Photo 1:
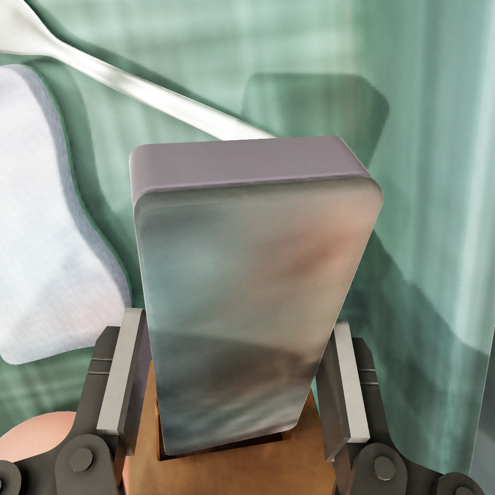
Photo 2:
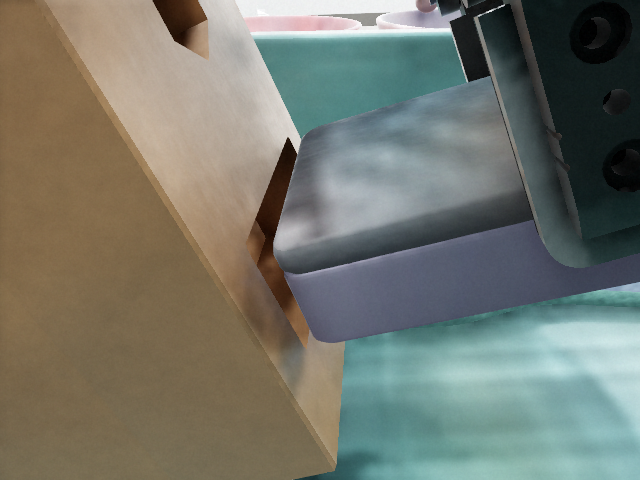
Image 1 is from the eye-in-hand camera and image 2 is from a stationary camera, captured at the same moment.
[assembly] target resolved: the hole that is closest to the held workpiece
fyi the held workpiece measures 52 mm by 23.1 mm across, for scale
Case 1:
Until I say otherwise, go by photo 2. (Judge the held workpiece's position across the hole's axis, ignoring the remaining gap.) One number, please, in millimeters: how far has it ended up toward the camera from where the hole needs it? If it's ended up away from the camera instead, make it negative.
+1.7 mm

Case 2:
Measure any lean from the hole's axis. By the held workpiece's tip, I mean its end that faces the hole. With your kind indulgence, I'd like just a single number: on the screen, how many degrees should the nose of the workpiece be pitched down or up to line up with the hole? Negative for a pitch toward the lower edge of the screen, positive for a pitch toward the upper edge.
-5°
